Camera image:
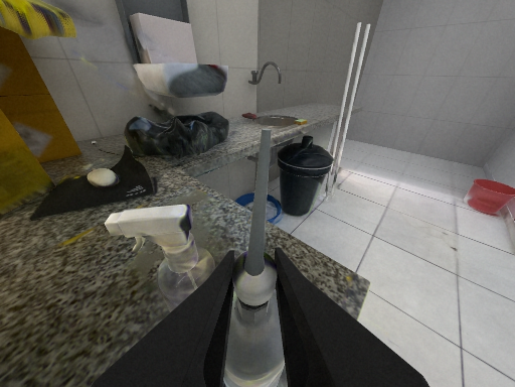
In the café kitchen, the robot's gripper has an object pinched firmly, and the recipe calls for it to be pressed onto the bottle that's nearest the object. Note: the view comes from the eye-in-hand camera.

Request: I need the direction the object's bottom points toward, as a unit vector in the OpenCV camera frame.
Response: [-0.01, 0.72, 0.69]
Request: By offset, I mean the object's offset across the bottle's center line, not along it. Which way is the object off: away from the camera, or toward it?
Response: away
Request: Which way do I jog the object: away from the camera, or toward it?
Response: toward
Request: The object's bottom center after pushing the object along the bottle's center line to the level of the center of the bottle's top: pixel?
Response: [254, 286]
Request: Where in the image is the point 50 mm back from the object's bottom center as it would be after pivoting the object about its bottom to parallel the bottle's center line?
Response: [256, 222]
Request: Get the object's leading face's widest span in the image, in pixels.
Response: 43 px
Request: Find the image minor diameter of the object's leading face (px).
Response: 41 px
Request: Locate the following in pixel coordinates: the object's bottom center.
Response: [254, 282]
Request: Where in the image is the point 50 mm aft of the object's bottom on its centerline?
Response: [254, 237]
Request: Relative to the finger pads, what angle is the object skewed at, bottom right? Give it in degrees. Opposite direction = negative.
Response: 0
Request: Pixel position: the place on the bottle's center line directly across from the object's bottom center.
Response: [253, 290]
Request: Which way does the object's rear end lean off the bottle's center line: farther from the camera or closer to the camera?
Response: closer
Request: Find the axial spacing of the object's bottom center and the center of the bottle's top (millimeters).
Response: 4.0 mm
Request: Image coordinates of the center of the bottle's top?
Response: [253, 294]
